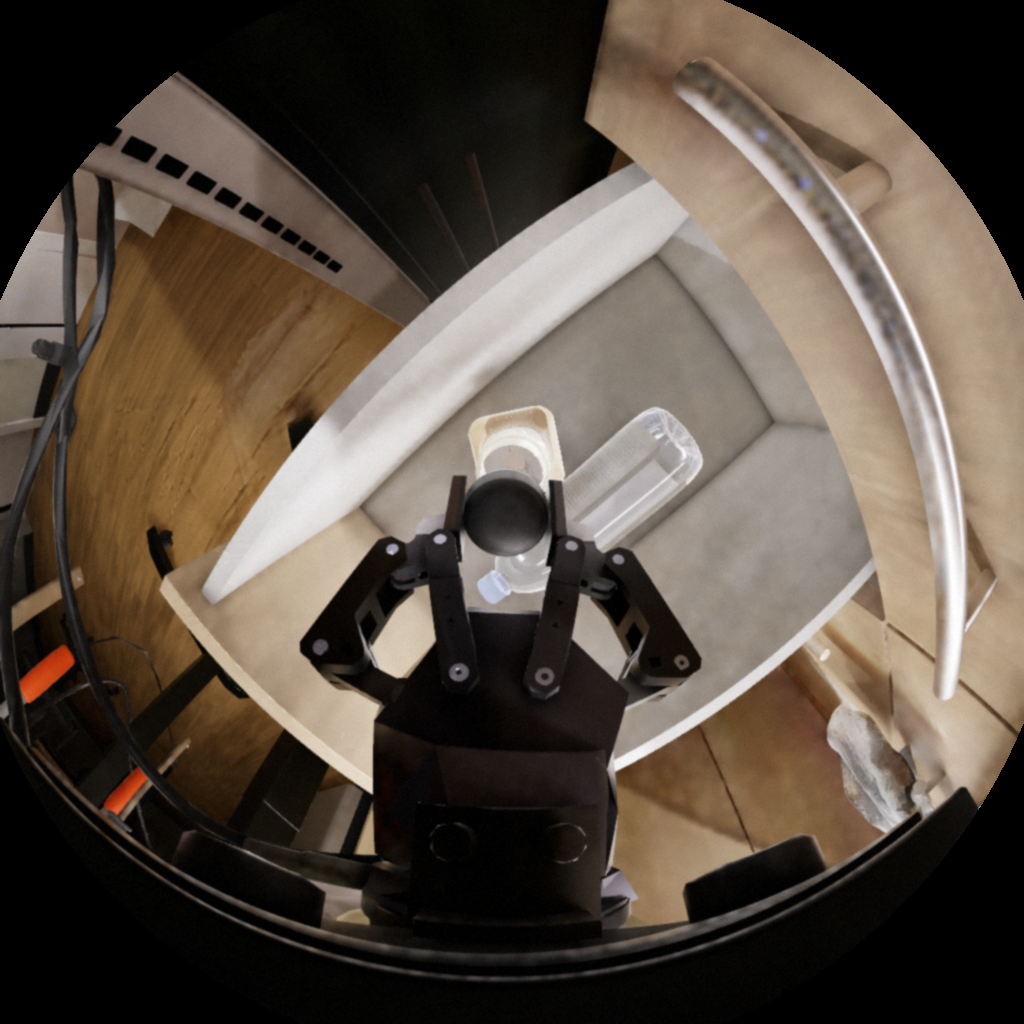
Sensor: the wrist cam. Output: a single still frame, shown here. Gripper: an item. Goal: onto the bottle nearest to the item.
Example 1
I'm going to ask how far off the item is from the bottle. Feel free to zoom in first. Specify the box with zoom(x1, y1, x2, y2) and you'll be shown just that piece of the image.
zoom(390, 390, 610, 610)
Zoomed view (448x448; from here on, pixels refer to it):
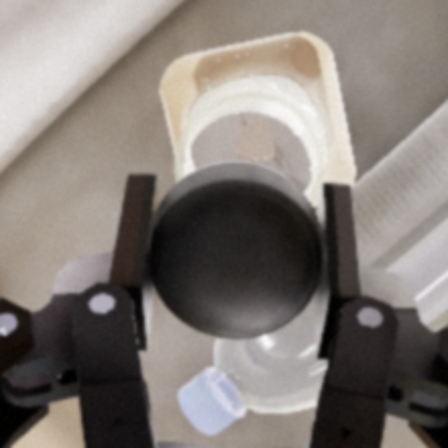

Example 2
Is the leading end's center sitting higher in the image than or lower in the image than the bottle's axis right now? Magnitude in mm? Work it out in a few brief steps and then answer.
Leading end at (235, 240), bottle at (247, 176)
Gap along the axis ≈ 2.6 mm
Pushed straight on, it lands at (236, 237)
Its miss has a component of 60.7 px toward the bottom of the picture
Scale that way ≈ 4.1 px/mm
Offset = 60.7 / 4.1 = 14.8 mm
Answer: lower, 14.8 mm

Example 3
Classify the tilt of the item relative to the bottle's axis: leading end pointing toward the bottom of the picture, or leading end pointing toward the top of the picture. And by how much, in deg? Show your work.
Leading end at (235, 240)
10 mm back along its center line: (235, 255)
If it were straight, that would be at (233, 251)
The difference has a component of 4.3 px toward the bottom of the picture
At about 4.27 px/mm, that's 4.3 / 4.27 = 1.0 mm
Its back end leans asin(1.0 / 10) = 6° that way, so its leading end points toward the top of the picture
Answer: up, 6°

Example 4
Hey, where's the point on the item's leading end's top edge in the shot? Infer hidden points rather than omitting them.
(235, 159)

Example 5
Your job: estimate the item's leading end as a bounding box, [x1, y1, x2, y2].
[152, 159, 319, 314]

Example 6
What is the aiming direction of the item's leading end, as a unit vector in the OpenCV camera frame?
[-0.01, -0.37, 0.93]

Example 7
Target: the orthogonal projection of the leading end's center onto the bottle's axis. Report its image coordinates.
(247, 178)

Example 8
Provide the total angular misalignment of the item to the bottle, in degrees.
7°
